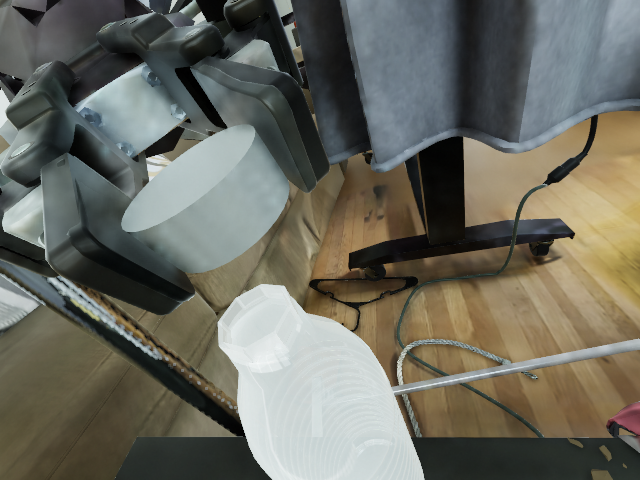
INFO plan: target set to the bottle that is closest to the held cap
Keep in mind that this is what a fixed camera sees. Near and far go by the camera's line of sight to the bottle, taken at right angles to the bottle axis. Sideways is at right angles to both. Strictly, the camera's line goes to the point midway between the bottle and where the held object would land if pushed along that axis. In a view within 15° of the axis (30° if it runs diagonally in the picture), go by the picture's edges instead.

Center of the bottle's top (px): (253, 314)
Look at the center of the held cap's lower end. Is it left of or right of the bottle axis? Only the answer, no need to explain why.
Right
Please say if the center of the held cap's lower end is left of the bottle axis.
No
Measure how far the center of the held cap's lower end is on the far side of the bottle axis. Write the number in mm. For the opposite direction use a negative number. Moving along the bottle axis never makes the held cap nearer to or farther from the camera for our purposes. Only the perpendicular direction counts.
-7.3
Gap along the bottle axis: 32.6 mm
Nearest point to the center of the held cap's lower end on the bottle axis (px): (187, 227)
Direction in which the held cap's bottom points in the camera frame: [0.42, 0.62, 0.66]
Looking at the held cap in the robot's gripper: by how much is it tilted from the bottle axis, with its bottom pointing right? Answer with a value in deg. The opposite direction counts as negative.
+10.8
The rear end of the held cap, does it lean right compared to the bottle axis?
No
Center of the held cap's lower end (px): (230, 215)
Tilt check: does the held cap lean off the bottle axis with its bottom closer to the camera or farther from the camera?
Farther
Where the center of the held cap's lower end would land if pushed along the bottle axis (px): (288, 308)
